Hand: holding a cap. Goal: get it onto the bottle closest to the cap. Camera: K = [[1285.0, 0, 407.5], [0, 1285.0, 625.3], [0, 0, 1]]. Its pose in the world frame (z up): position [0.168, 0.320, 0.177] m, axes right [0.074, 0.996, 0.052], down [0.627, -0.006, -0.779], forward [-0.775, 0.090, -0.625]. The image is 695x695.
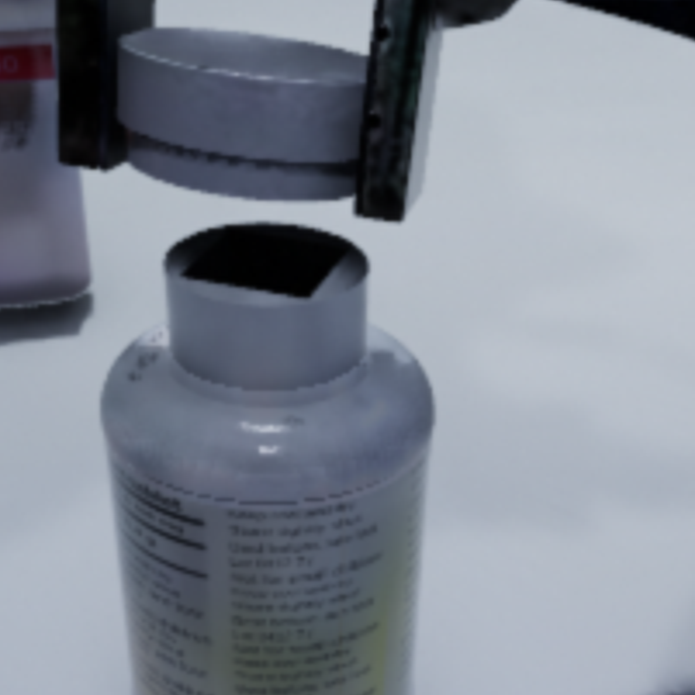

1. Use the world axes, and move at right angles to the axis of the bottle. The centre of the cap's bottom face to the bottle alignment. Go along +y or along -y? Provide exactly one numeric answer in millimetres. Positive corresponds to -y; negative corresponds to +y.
-2.4
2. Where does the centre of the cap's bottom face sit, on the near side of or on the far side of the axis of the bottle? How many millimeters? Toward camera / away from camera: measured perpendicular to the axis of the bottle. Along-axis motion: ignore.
2.0 mm to the far side
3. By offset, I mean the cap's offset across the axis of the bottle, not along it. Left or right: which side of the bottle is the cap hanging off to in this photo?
left
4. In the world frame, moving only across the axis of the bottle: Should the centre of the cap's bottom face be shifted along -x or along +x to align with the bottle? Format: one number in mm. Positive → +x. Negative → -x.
1.9
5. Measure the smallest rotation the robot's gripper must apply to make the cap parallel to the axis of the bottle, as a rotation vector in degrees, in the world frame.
[5, 7, 0]
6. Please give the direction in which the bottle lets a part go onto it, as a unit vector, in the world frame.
[0.00, 0.00, -1.00]
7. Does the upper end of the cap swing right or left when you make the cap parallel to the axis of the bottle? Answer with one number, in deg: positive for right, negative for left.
-5
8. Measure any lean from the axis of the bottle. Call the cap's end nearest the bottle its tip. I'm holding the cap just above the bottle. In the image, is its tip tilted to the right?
No
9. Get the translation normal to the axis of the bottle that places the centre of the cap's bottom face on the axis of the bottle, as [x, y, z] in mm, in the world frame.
[1.9, 2.4, 0.0]
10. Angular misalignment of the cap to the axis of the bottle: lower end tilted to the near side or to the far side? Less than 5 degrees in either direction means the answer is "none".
near side
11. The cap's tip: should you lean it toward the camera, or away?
away
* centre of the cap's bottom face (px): [250, 169]
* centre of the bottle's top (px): [267, 261]
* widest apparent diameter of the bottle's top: 206 px
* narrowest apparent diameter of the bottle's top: 84 px
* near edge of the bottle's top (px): [268, 306]
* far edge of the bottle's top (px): [265, 222]
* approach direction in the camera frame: [-0.05, 0.78, 0.63]
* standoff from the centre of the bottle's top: 13.8 mm
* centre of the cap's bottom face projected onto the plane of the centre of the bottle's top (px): [252, 256]
